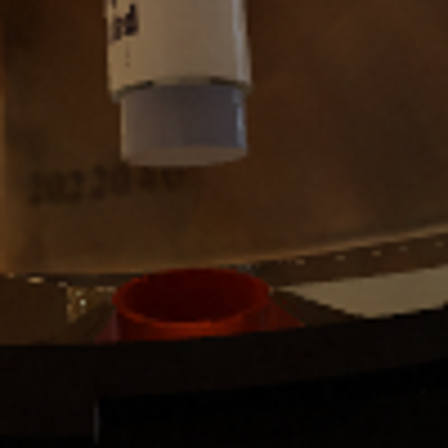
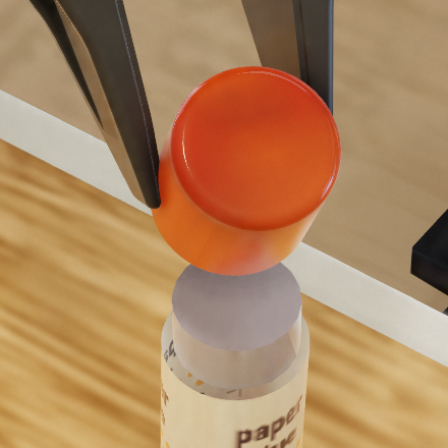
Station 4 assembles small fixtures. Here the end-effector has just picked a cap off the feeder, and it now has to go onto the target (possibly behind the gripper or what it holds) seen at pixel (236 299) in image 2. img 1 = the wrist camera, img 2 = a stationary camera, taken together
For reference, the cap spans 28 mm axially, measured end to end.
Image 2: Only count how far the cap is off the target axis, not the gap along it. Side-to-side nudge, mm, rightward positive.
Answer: 0.9 mm

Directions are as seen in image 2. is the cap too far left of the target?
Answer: yes

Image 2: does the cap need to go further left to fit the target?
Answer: no

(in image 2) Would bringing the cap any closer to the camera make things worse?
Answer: No

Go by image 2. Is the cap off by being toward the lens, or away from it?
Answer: Away from the lens, 1.9 mm.

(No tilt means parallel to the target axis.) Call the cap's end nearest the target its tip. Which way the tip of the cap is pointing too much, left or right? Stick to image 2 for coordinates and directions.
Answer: It points too much to the left.

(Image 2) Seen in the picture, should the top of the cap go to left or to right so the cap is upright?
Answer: left

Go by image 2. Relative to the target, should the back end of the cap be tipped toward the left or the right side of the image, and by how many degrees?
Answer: Toward the left side, 7.1 degrees

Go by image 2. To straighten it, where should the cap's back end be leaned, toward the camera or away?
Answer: It should be leaned away from the camera.

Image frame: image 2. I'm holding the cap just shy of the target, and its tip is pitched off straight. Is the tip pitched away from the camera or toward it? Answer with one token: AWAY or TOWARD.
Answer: AWAY
